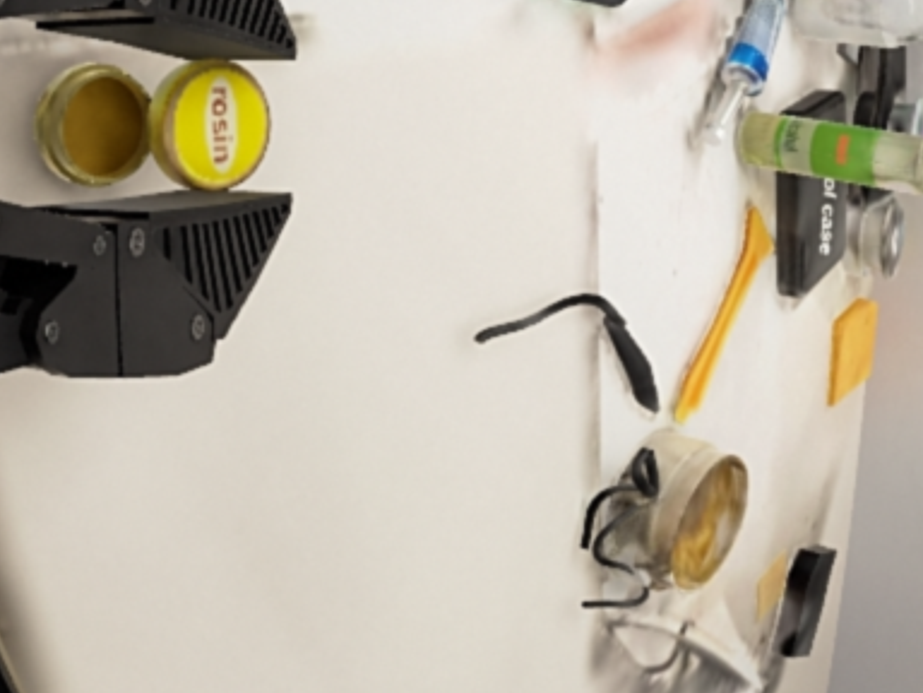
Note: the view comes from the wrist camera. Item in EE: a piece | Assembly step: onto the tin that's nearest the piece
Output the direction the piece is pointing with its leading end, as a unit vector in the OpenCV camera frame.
[-0.83, -0.07, 0.56]
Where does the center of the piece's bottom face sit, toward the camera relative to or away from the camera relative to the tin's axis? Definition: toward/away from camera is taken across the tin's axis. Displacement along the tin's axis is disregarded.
away
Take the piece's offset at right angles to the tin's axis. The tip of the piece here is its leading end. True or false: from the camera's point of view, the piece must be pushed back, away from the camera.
False
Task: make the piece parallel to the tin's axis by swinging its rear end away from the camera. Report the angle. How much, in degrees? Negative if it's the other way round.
-2
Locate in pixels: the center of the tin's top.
(108,127)
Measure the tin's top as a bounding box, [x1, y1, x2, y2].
[57, 70, 157, 183]
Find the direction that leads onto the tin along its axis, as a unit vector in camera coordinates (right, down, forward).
[-0.80, -0.14, 0.58]
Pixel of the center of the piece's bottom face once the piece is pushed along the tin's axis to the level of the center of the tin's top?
(165,119)
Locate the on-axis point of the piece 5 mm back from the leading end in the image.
(213,125)
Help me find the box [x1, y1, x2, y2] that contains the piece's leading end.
[147, 60, 253, 190]
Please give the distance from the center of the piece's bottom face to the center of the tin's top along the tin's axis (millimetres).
19.4 mm
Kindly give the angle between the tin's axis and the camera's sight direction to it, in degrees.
24 degrees
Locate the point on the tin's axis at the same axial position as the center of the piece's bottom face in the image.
(142,133)
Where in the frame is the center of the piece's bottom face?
(202,125)
